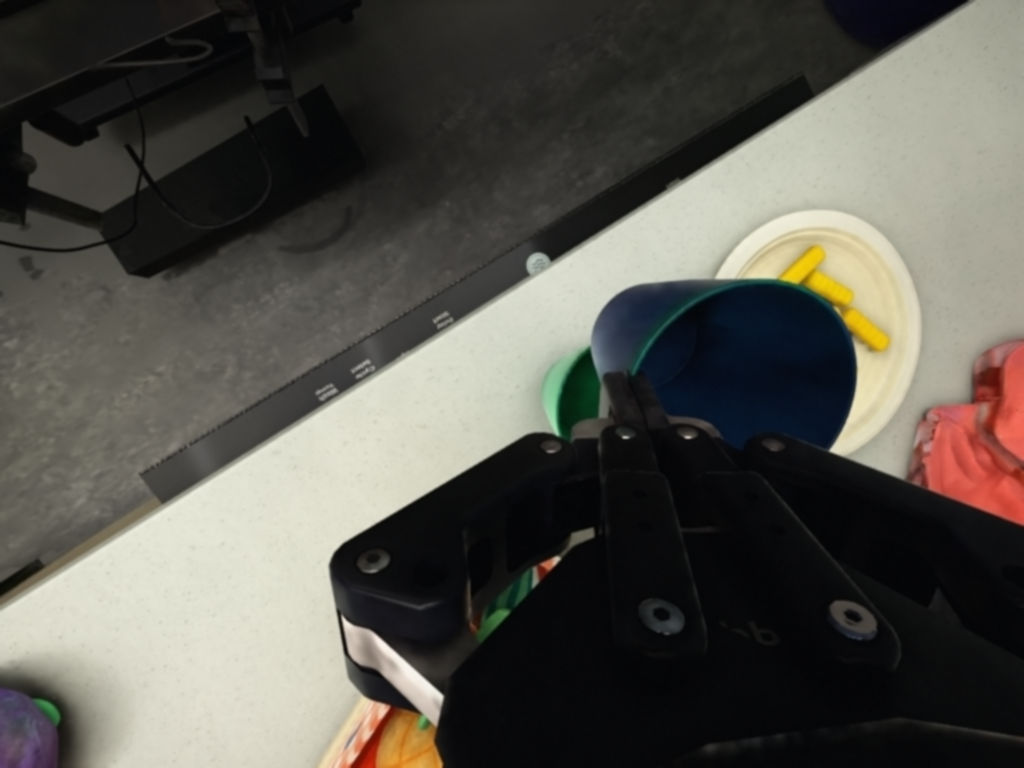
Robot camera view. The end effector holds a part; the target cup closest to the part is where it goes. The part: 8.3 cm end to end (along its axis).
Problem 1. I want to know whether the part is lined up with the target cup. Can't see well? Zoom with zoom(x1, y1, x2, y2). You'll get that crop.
zoom(480, 120, 910, 550)
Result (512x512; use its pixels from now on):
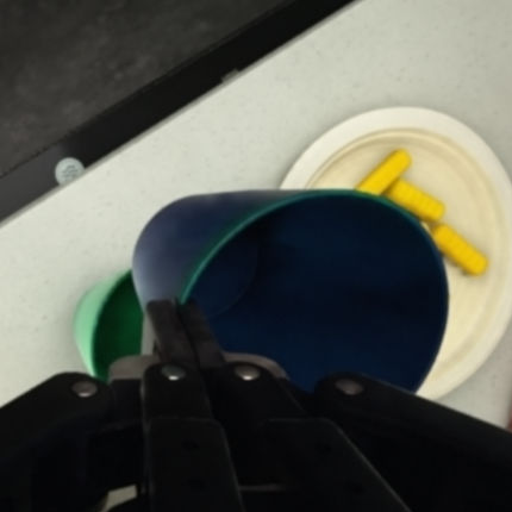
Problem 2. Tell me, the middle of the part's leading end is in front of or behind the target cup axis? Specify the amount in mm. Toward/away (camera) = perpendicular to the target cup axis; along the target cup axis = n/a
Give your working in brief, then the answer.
Leading end at (195, 260), target cup at (178, 345)
Gap along the axis ≈ 22.9 mm
Pushed straight in, it lands at (171, 259)
Its miss has a component of 24.9 px toward the viewer
Scale that way ≈ 2.18 px/mm
Offset = 24.9 / 2.18 = 11.4 mm
Answer: In front, 11.4 mm
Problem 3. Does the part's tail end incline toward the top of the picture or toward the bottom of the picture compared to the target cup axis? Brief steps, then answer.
Leading end at (195, 260)
50 mm back along its center line: (255, 300)
If it were straight, that would be at (266, 262)
The difference has a component of 38.6 px toward the bottom of the picture
At about 3.22 px/mm, that's 38.6 / 3.22 = 12.0 mm
Its tail end leans asin(12.0 / 50) = 14° that way, so its leading end points toward the top of the picture
Answer: Down
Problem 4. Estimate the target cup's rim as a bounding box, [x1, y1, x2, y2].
[94, 257, 258, 430]
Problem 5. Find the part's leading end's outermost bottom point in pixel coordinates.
(175, 321)
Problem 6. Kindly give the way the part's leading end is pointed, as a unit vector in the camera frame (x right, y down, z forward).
[-0.14, -0.33, 0.93]
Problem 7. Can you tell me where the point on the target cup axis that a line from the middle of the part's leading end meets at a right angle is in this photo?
(202, 353)
